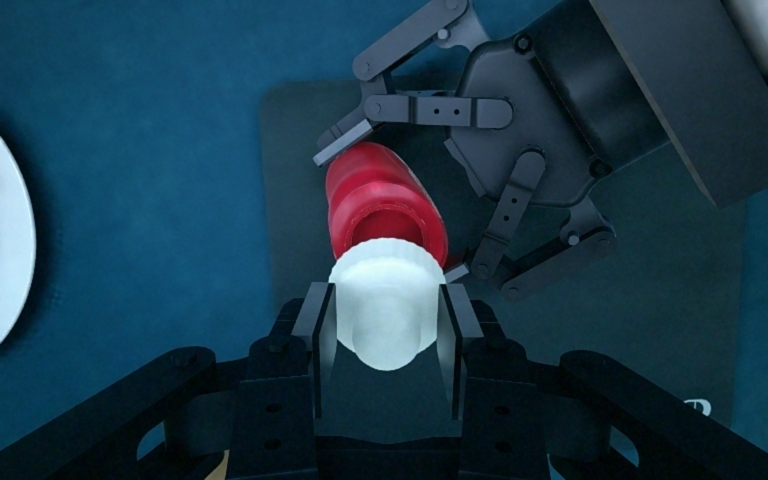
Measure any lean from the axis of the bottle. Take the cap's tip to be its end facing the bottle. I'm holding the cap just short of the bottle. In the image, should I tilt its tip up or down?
Down
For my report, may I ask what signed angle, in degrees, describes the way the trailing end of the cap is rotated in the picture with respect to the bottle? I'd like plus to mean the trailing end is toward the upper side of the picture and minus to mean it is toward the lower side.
-17.0°
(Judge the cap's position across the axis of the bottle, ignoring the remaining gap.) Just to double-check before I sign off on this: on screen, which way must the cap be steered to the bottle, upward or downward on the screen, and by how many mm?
Upward, 12.3 mm
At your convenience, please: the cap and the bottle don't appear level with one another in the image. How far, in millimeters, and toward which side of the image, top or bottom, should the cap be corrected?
Toward the top, 12.3 mm
